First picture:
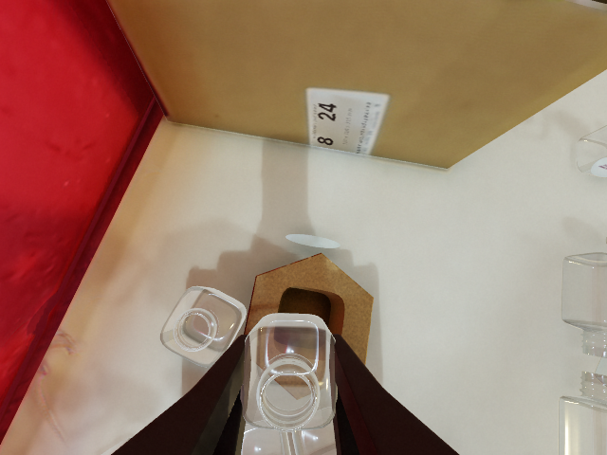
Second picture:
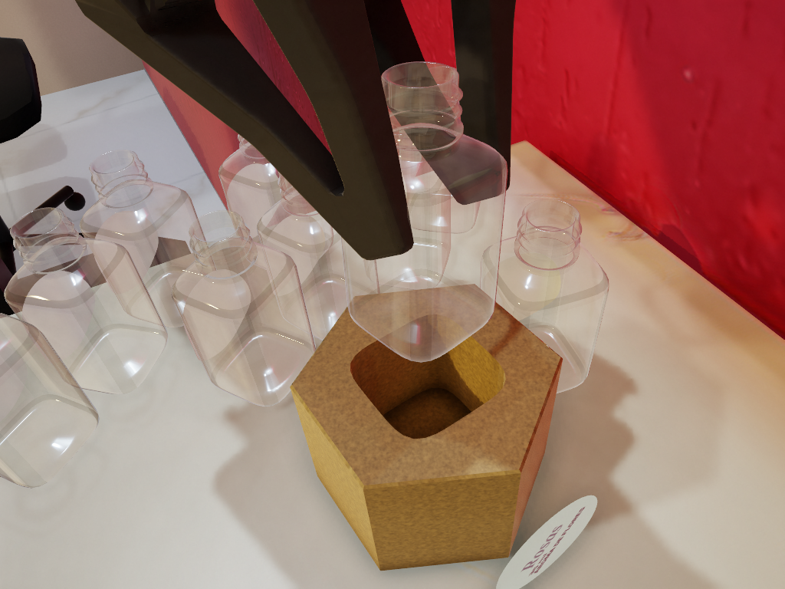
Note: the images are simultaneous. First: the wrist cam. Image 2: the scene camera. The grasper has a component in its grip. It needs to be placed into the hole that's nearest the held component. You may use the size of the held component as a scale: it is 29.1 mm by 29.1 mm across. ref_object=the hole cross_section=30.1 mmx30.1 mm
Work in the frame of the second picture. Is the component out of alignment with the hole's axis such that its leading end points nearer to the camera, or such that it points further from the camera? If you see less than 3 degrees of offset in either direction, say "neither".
Nearer
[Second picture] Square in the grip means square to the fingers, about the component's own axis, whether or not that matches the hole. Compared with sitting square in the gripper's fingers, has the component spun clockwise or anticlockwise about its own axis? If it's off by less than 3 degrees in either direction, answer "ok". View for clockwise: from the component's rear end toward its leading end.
ok
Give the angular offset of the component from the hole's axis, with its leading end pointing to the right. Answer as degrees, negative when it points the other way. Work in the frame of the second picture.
-2
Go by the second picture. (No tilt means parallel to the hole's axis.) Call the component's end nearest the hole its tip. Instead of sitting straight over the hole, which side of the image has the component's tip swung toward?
Left
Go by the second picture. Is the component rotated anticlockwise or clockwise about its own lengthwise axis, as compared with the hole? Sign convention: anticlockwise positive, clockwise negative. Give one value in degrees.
+9
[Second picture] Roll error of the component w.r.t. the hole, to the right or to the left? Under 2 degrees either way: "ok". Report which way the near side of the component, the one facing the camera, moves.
Right
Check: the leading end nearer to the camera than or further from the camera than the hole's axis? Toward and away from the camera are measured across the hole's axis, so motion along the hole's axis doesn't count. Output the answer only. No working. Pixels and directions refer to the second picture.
Further
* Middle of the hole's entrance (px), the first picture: [310, 322]
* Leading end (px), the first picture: [291, 347]
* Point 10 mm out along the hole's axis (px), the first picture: [313, 324]
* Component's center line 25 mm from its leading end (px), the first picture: [290, 363]
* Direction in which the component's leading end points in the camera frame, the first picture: [-0.02, 0.16, 0.99]
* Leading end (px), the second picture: [420, 317]
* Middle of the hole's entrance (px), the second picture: [426, 371]
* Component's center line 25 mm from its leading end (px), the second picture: [420, 230]
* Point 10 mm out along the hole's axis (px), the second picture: [425, 343]
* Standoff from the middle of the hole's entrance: 5 mm
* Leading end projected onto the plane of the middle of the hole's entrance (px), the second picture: [421, 329]
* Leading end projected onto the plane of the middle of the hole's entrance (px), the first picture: [290, 346]
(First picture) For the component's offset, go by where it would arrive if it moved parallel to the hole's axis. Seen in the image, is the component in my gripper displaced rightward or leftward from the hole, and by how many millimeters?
Leftward, 9 mm
